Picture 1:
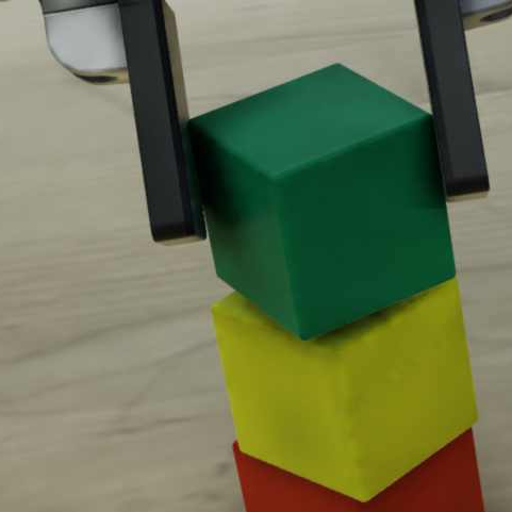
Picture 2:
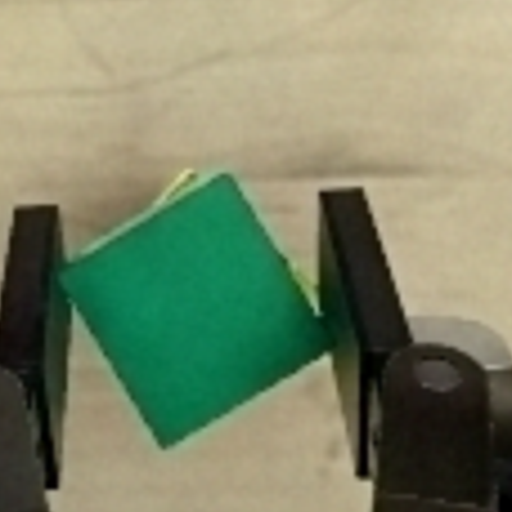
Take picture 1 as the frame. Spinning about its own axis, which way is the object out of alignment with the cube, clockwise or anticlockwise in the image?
It's out clockwise.
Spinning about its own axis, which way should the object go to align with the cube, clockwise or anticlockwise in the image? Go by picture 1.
It should go anticlockwise.
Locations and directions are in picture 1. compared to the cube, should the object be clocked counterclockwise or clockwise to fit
counterclockwise
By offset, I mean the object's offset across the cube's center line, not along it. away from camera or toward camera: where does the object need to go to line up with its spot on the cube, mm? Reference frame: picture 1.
away from camera, 1.6 mm
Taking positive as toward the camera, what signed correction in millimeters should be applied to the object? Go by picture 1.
-1.6 mm
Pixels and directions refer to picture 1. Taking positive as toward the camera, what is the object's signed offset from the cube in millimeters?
+1.6 mm
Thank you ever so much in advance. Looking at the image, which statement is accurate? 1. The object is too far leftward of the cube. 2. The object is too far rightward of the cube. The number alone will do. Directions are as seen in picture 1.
2
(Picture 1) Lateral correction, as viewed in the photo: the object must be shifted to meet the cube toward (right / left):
Left
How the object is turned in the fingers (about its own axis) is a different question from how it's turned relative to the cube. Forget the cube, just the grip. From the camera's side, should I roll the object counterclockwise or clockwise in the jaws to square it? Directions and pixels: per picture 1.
clockwise
